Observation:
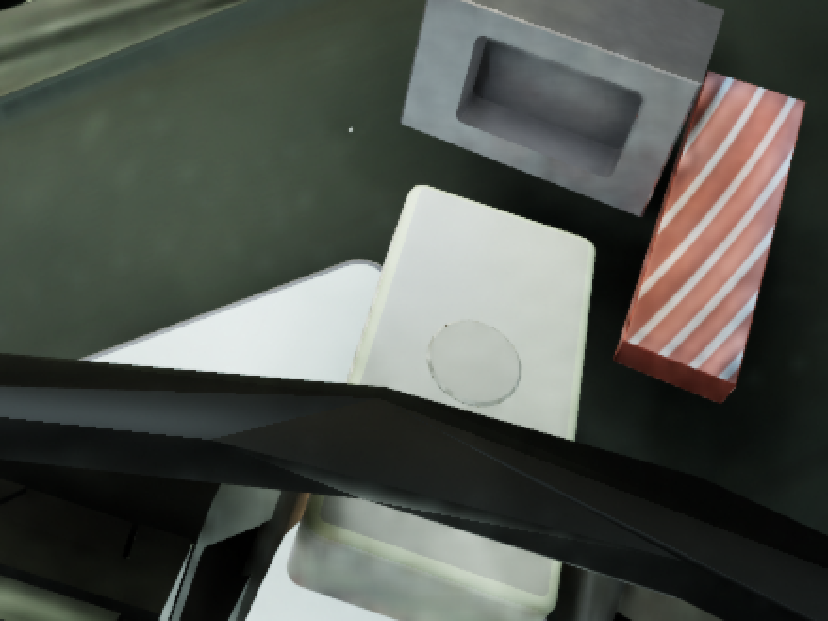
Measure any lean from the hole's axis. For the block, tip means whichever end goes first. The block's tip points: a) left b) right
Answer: a

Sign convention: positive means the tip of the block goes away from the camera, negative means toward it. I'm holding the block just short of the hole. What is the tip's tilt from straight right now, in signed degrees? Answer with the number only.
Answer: -6

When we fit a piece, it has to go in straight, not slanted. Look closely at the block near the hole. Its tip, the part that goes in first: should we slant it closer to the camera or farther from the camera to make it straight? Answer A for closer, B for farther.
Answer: B

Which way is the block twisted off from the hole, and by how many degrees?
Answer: Clockwise, 5°

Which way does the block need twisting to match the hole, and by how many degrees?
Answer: Counterclockwise, 5°

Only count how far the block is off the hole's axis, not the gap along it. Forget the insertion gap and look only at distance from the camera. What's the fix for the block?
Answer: Move it toward the camera.
